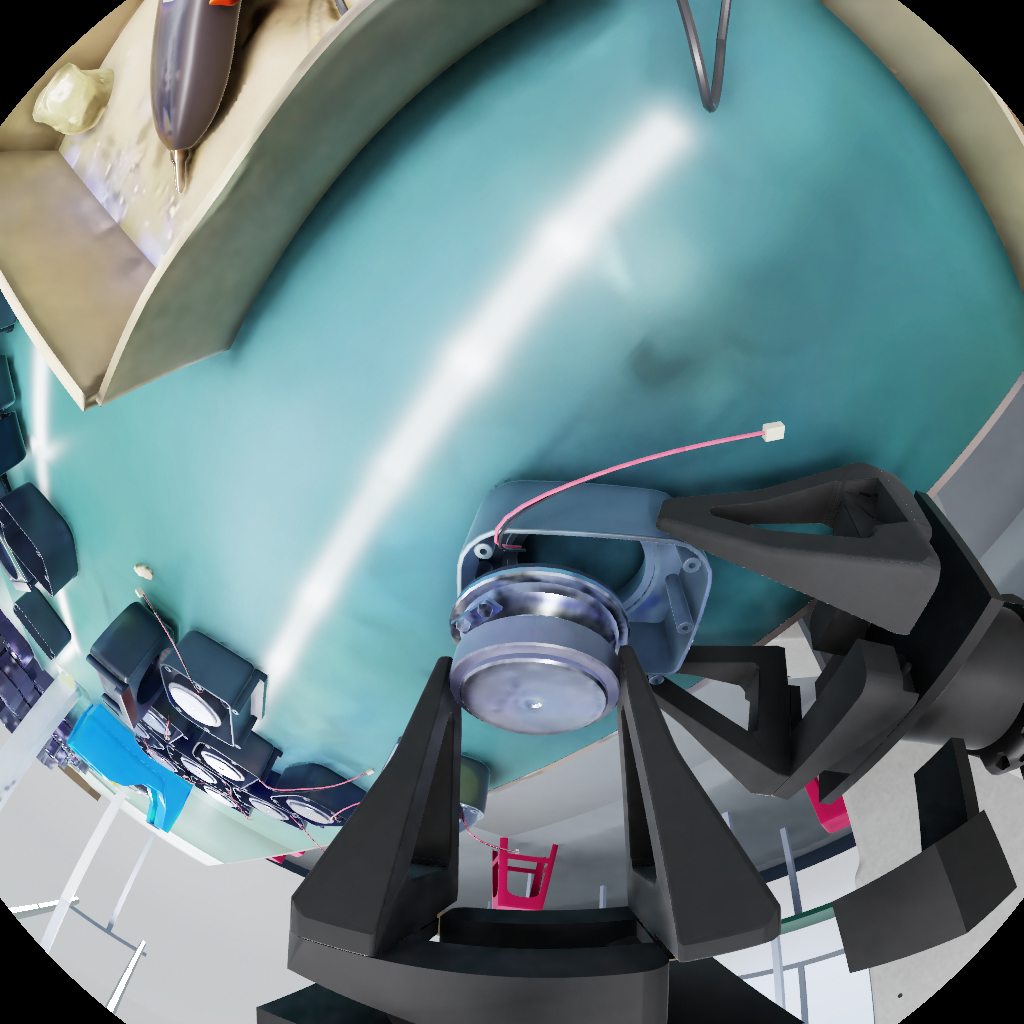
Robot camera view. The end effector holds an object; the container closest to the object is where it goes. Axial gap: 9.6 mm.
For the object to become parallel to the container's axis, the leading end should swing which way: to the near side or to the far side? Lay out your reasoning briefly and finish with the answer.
If it were straight, the object would be seen about 45° from end-on
It's seen about 50° from end-on
Its rear end leans 50 - 45 = 5° to the far side, so its leading end points to the near side
So: far side
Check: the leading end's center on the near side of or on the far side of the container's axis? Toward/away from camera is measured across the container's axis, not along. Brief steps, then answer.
Leading end at x=539, y=628, container at x=582, y=612
Gap along the axis ≈ 9.6 mm
Pushed straight in, it lands at x=541, y=607
Its miss has a component of 3.9 px to the near side
Scale that way ≈ 2.34 px/mm
Offset = 3.9 / 2.34 = 1.7 mm
So: near side
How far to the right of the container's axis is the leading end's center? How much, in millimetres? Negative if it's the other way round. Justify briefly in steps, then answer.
Leading end at x=539, y=628, container at x=582, y=612
Gap along the axis ≈ 9.6 mm
Pushed straight in, it lands at x=541, y=607
Its miss has a component of 41.0 px left
Scale that way ≈ 3.18 px/mm
Offset = 41.0 / 3.18 = 12.9 mm
So: -12.9
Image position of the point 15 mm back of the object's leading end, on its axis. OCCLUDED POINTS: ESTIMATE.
x=535, y=669
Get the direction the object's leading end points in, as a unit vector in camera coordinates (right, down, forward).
[0.11, -0.56, 0.82]
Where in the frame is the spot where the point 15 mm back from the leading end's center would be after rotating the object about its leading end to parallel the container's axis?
x=535, y=666
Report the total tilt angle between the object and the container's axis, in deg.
5°
